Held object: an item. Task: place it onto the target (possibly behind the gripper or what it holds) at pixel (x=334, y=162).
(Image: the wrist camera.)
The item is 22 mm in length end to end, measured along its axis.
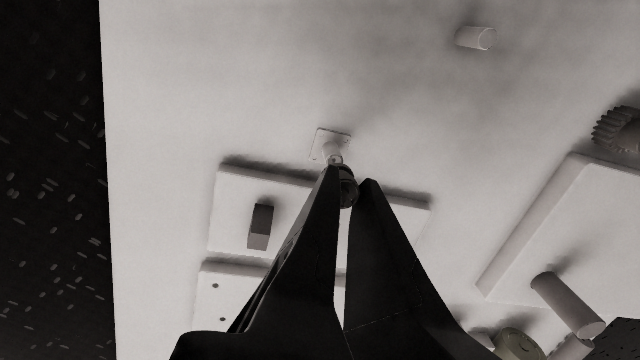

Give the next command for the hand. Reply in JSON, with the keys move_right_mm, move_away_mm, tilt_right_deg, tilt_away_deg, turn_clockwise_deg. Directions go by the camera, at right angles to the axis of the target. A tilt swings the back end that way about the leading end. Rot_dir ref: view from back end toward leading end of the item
{"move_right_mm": 1.4, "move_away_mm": -3.4, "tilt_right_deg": -3, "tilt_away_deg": 2, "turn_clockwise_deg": 0}
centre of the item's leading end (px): (336, 178)
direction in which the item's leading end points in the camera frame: [-0.14, -0.44, 0.89]
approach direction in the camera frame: [-0.11, -0.48, 0.87]
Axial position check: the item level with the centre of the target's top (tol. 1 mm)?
no
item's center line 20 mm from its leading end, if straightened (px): (344, 203)
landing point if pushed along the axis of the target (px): (333, 169)
